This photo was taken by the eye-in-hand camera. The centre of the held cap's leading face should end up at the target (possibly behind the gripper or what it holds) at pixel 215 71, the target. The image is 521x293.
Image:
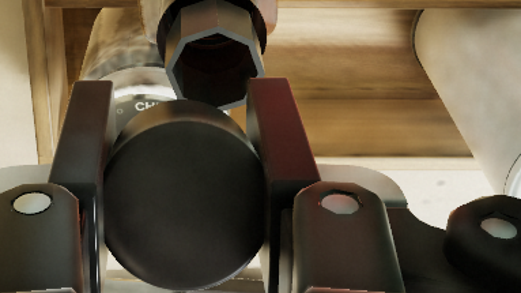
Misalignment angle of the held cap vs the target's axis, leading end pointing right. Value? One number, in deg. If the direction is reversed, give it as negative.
-1

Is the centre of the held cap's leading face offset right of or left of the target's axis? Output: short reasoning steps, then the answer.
Leading end at (182, 172), target at (215, 71)
Gap along the axis ≈ 36.8 mm
Pushed straight on, it lands at (182, 72)
Its miss has a component of 33.5 px left
Scale that way ≈ 4.63 px/mm
Offset = 33.5 / 4.63 = 7.2 mm
Final answer: Left

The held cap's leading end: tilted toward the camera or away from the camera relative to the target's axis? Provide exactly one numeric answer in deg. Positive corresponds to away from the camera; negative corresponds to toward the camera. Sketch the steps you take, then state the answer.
Leading end at (182, 172)
20 mm back along its center line: (183, 209)
If it were straight, that would be at (182, 248)
The difference has a component of 34.1 px toward the camera
At about 5.17 px/mm, that's 34.1 / 5.17 = 6.6 mm
Its back end leans asin(6.6 / 20) = 19° that way, so its leading end points away from the camera
Final answer: 19
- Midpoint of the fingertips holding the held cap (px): (181, 128)
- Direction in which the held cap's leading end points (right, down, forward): [0.01, -0.16, 0.99]
